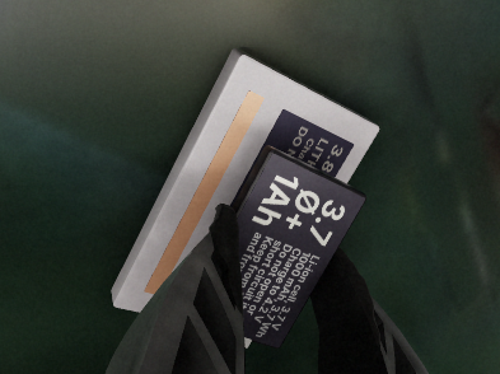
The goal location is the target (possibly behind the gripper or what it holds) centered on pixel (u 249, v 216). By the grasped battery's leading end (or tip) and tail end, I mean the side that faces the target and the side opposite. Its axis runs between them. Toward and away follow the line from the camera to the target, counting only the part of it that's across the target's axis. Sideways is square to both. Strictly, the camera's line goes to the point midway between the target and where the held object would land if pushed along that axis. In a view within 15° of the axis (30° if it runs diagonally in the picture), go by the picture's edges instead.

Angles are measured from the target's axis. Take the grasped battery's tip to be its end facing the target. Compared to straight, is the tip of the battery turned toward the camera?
No
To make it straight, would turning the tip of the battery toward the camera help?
Yes
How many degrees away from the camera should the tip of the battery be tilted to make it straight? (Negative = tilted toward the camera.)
-7°
